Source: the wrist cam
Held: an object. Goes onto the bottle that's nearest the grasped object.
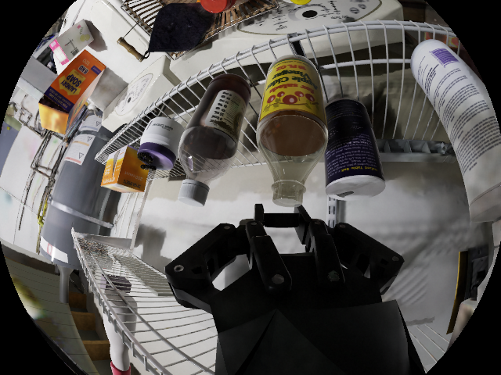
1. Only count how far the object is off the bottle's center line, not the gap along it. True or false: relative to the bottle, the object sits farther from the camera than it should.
True
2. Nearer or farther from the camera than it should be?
farther
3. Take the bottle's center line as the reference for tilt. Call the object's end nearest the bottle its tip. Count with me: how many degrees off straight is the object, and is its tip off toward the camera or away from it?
12 degrees, toward the camera.
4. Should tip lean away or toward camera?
away
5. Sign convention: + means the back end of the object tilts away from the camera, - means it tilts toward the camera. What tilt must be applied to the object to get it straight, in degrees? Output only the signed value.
-12
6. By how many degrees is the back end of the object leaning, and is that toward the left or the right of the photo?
6°, toward the right.
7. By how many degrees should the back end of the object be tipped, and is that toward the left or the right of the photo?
6°, toward the left.
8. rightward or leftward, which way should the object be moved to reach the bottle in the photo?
rightward
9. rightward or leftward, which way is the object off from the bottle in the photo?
leftward
